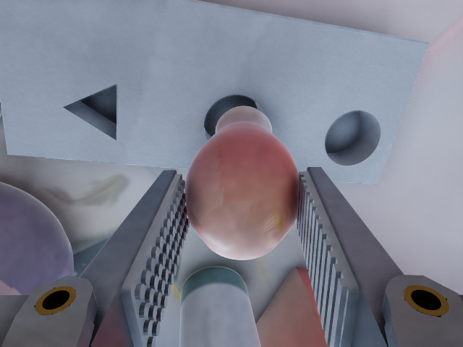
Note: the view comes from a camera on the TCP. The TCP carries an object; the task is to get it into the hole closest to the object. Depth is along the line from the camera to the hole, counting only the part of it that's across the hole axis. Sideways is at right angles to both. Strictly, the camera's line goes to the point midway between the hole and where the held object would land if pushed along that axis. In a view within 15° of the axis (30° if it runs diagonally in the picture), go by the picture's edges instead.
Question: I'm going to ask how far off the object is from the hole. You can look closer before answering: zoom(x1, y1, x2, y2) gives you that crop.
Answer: zoom(150, 50, 380, 280)
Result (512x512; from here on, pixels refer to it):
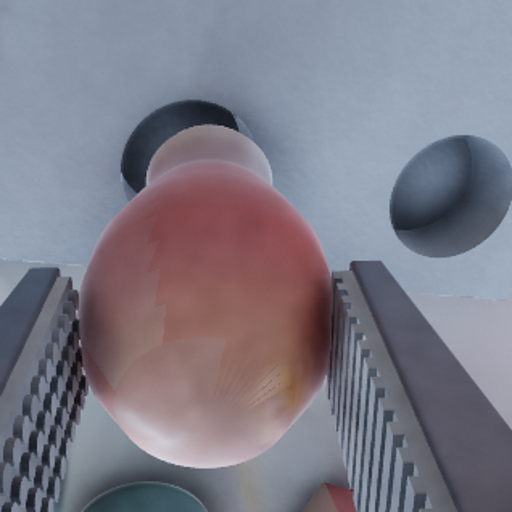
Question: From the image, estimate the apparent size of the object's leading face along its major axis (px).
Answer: 120
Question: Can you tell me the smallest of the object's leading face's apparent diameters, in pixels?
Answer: 107
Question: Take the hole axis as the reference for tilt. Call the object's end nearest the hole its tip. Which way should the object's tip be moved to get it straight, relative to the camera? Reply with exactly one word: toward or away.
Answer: away
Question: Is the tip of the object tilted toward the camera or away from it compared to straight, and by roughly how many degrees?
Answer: Toward the camera, 4°
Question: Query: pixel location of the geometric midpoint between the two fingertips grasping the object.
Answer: (205, 337)
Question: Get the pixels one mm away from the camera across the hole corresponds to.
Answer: 4.1
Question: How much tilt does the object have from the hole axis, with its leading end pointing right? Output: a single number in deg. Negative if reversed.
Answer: 14
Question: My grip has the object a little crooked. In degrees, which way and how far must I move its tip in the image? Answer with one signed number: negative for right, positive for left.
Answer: 14°
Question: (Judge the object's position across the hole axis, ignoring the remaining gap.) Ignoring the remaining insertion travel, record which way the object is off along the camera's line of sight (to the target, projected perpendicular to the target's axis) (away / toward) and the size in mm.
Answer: Away, 1.7 mm
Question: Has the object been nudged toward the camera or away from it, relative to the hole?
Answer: Away from it
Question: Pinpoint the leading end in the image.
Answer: (209, 179)
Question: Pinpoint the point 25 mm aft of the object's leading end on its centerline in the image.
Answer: (208, 237)
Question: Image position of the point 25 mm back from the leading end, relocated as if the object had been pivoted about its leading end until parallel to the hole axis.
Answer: (231, 215)
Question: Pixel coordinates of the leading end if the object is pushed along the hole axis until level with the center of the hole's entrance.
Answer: (203, 170)
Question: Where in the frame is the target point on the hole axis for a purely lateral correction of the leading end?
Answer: (195, 178)
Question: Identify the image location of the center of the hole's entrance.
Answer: (190, 169)
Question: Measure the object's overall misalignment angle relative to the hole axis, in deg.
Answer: 14
